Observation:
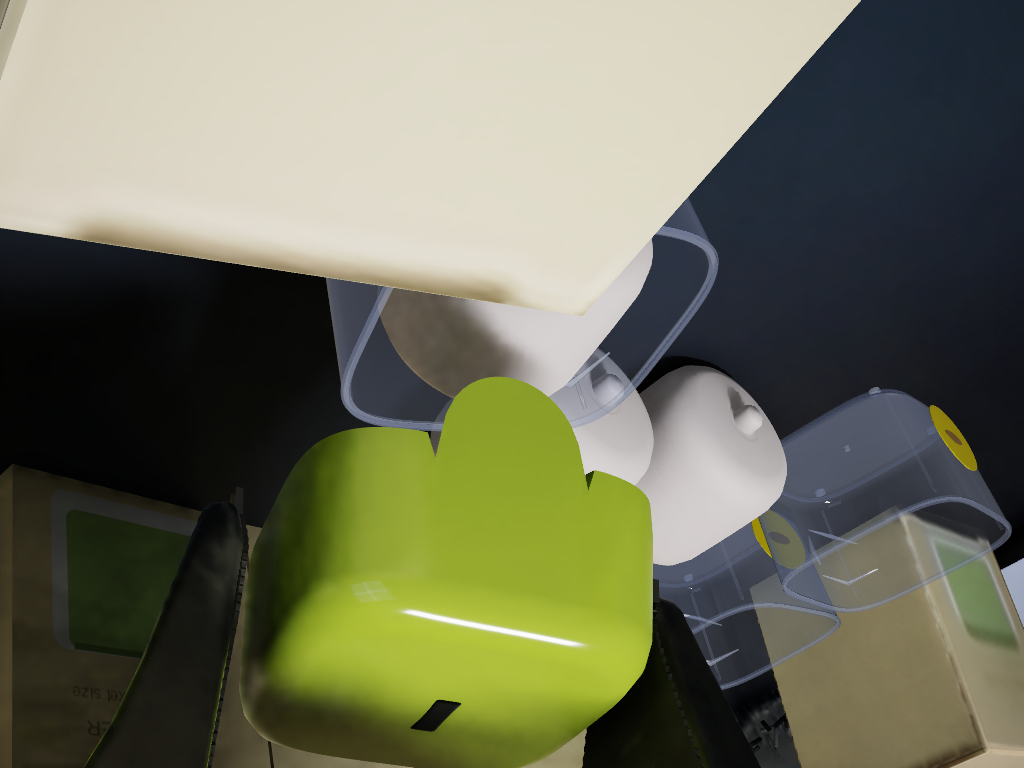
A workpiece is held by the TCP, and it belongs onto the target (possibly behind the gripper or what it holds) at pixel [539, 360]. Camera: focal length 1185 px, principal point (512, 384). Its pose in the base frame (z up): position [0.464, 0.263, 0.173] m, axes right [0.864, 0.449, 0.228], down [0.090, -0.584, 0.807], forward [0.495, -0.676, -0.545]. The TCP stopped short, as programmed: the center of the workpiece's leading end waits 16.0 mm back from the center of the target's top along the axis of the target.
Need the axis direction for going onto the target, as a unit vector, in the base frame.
[0.00, 0.00, -1.00]

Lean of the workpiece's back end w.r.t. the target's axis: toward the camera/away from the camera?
Toward

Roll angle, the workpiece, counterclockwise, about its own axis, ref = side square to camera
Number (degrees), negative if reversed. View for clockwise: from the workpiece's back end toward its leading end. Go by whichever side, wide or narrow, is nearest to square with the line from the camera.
-18

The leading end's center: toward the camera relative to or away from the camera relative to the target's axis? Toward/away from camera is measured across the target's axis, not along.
Toward

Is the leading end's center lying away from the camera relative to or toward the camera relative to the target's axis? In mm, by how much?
Toward, 4 mm

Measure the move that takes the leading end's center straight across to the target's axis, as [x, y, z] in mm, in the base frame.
[15.2, 6.2, 0.0]

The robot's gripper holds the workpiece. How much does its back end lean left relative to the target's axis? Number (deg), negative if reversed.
+13

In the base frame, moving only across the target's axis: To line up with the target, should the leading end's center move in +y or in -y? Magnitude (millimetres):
+y, 6 mm

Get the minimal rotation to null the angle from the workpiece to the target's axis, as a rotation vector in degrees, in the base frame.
[-4, 13, 0]

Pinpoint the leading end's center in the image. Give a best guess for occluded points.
(444, 478)

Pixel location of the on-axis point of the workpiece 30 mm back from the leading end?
(435, 709)

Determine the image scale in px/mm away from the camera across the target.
4.1

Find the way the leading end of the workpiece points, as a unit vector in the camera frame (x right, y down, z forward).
[0.00, -0.81, 0.59]

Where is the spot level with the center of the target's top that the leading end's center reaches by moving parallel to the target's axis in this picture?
(421, 376)

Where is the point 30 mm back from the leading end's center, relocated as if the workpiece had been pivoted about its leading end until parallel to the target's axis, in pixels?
(497, 706)
